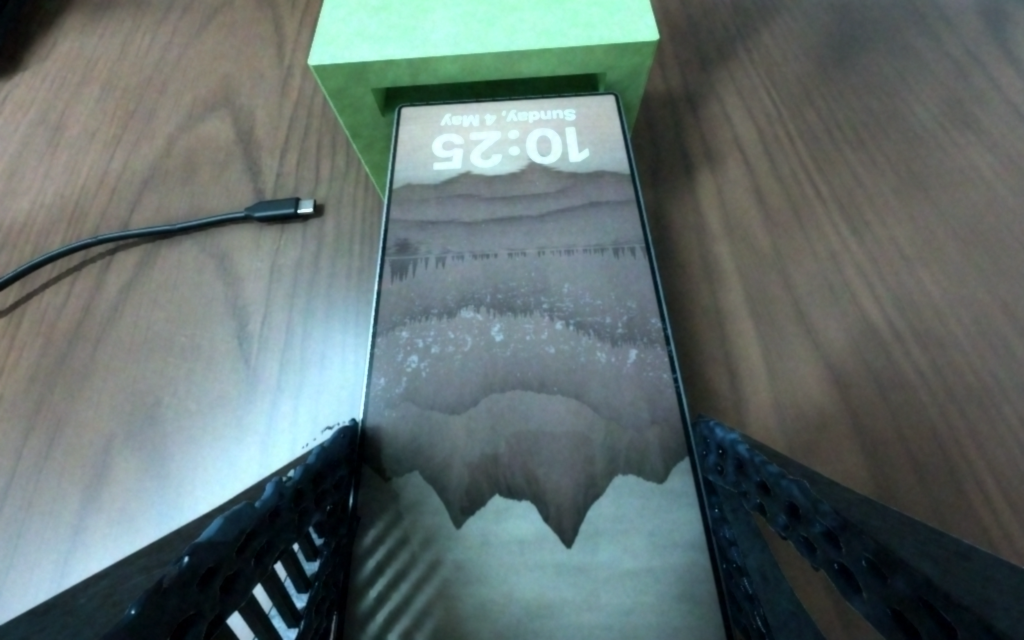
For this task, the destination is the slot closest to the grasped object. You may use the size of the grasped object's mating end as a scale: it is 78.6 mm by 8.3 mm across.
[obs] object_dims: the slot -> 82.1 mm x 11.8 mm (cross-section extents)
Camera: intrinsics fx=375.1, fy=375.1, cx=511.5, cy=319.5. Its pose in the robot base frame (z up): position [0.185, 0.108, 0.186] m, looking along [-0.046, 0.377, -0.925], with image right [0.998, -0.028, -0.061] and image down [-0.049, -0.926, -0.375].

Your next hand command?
Shift the grasped object 7.2 mm to the left and 1.5 mm toward the viewer. Then slide it straight in.

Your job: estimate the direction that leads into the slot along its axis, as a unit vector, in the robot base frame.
[0.00, 1.00, 0.00]

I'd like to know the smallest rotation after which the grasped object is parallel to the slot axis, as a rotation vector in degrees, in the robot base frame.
[0, 0, 0]

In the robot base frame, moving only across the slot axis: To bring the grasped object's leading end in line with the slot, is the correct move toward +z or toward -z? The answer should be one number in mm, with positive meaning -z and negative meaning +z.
-2.1

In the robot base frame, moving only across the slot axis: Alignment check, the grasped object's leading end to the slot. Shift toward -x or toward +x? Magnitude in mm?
7.0 mm -x
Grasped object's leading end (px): (509, 106)
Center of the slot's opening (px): (489, 96)
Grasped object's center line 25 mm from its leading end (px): (510, 159)
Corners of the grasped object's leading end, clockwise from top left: (401, 101), (618, 90), (613, 111), (407, 121)
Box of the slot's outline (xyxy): [370, 71, 607, 117]
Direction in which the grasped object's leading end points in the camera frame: [-0.02, -0.92, 0.38]
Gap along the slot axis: 3.3 mm
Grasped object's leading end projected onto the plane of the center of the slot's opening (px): (509, 99)
